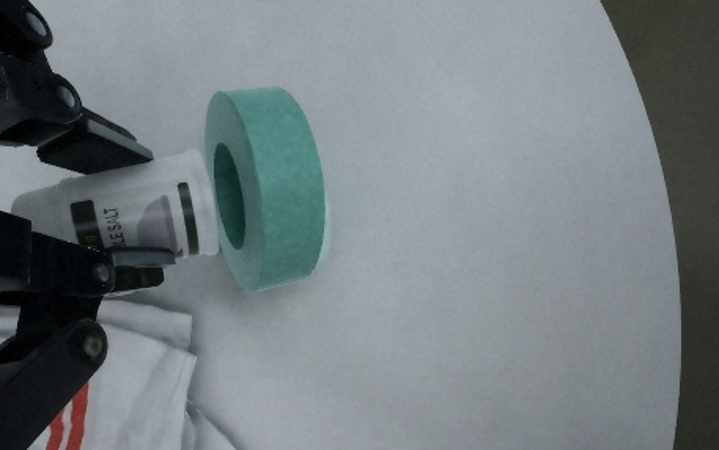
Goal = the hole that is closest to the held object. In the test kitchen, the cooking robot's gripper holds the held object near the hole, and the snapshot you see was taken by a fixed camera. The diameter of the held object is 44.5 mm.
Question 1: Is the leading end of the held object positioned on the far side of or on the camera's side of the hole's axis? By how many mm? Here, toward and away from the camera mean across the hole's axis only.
Hard to tell from this view: probably between 0.0 mm and 12.0 mm to the far side. A closer look or another angle would help.
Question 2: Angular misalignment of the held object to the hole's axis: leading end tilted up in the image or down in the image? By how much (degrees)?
0°
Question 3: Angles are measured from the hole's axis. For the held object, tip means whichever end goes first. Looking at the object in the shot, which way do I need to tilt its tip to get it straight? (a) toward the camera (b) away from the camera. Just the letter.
b
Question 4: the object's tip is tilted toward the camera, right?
yes
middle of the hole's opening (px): x=227, y=198
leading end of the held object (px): x=207, y=202
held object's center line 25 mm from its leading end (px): x=147, y=212
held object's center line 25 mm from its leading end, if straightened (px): x=147, y=212
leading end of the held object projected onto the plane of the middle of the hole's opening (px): x=226, y=199
